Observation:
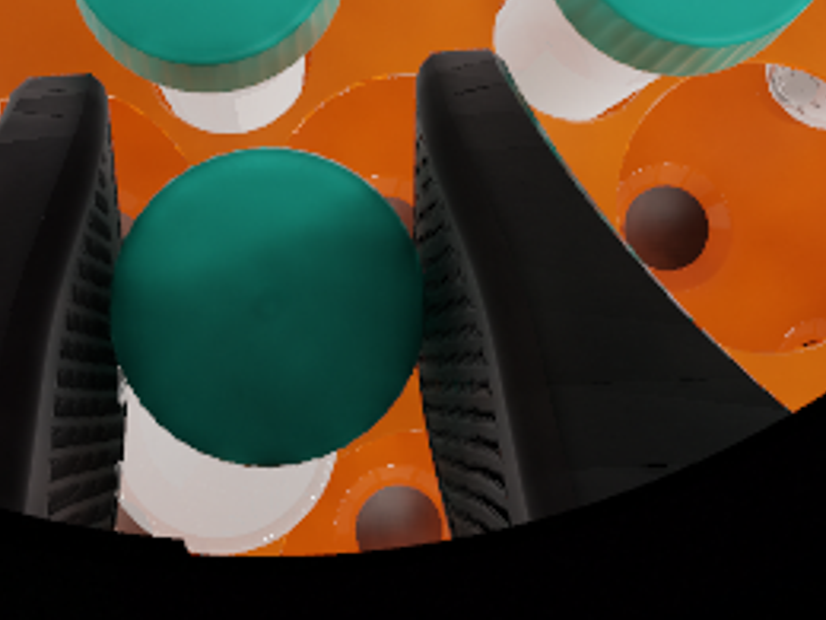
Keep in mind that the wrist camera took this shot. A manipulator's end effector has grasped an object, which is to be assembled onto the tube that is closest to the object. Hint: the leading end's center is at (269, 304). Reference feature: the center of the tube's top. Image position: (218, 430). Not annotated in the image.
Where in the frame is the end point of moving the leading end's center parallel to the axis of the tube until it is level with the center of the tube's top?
(270, 305)

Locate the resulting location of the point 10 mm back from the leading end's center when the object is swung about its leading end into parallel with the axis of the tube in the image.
(268, 303)

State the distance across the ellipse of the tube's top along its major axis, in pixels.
246

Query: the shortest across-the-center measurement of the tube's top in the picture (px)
236

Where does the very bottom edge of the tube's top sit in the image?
(217, 555)

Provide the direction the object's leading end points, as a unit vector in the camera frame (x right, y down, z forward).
[-0.01, 0.14, 0.99]

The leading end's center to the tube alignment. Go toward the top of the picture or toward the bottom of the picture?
down

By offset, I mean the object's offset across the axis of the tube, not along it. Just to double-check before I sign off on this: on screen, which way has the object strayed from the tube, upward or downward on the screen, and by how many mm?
Upward, 8.6 mm

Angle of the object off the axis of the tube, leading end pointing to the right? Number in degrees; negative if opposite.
0

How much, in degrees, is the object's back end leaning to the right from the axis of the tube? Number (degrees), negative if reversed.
0

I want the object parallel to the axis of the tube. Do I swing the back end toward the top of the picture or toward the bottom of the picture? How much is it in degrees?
1 degree up

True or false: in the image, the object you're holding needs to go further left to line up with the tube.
True

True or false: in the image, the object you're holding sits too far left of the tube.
False

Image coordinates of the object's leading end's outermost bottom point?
(269, 465)

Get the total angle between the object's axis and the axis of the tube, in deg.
1
